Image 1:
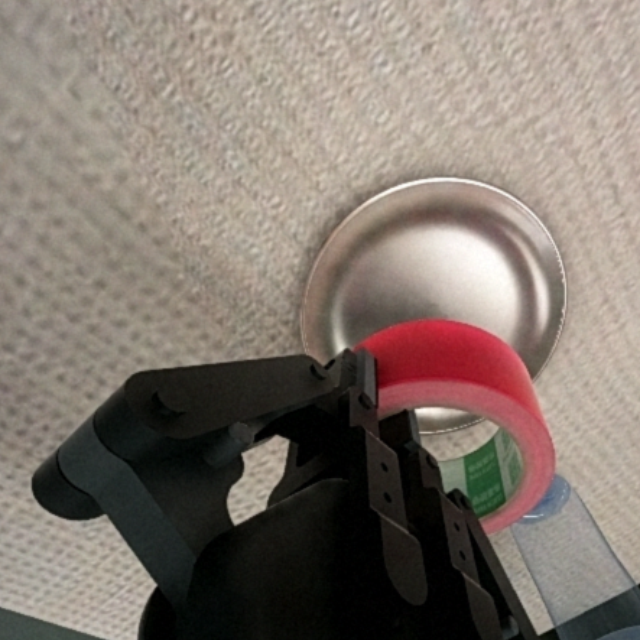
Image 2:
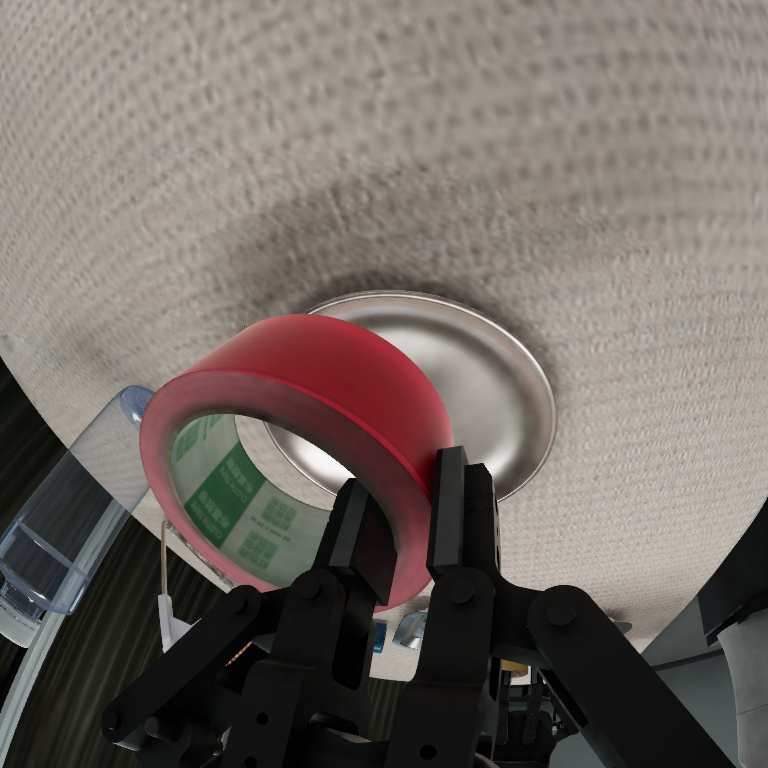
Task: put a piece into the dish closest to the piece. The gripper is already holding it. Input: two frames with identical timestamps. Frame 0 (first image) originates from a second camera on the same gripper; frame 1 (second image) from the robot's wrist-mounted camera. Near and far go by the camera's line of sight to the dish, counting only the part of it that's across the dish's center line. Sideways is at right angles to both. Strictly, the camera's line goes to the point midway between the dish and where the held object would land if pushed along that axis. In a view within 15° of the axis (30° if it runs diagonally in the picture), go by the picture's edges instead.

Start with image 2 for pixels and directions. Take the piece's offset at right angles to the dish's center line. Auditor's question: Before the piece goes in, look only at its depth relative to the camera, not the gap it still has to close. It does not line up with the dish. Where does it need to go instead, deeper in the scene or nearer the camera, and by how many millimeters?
Deeper in the scene, 11 mm
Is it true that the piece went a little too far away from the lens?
No
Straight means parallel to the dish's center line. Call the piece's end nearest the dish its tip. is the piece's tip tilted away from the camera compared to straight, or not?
yes
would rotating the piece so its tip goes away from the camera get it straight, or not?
no
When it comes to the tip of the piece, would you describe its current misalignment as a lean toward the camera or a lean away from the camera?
Away
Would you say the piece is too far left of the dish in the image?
Yes
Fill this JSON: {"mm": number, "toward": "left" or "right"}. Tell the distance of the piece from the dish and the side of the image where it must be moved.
{"mm": 31, "toward": "right"}
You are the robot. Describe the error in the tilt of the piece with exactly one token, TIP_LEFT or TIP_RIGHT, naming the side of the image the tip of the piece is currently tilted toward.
TIP_RIGHT
